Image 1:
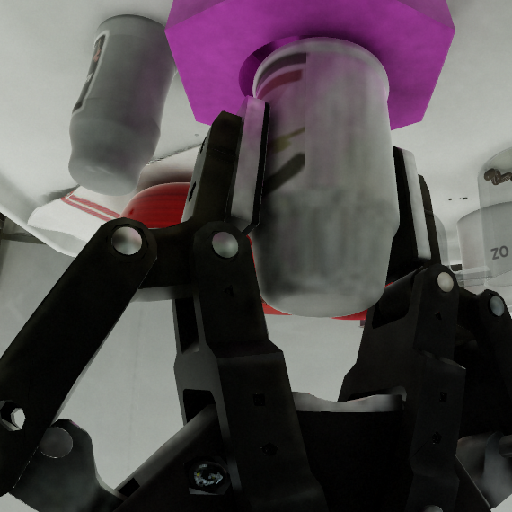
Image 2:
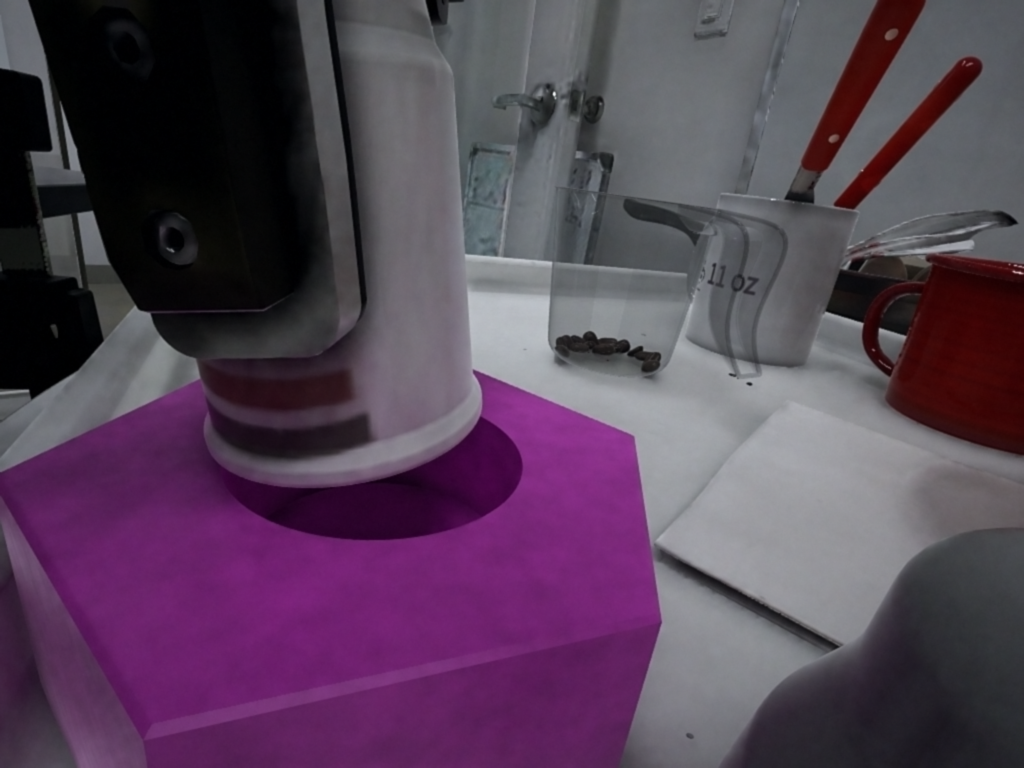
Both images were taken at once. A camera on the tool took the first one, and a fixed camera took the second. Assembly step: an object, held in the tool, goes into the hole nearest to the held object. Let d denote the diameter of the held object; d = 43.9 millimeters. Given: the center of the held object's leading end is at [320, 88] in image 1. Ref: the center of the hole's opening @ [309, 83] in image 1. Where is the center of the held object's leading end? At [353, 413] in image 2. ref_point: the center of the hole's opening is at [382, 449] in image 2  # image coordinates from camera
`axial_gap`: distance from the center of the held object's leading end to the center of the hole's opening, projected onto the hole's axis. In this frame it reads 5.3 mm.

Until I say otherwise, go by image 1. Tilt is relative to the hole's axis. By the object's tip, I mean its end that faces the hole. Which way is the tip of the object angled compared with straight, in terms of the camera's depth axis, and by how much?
Away from the camera, 8.9°
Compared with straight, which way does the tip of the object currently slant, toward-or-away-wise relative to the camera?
Away from the camera
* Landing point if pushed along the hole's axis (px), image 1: [320, 75]
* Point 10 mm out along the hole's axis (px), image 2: [384, 395]
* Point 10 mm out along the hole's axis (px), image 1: [310, 108]
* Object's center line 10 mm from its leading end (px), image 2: [345, 359]
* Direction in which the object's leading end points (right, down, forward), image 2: [0.01, 0.91, 0.42]
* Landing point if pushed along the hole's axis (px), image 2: [352, 441]
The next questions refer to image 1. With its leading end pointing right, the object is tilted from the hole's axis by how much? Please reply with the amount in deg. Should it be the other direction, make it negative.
0.8
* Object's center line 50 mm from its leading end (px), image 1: [321, 227]
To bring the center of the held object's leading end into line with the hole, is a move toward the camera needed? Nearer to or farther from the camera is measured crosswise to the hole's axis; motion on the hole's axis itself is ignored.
No
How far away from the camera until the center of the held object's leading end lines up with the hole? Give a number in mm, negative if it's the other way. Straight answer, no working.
4.4
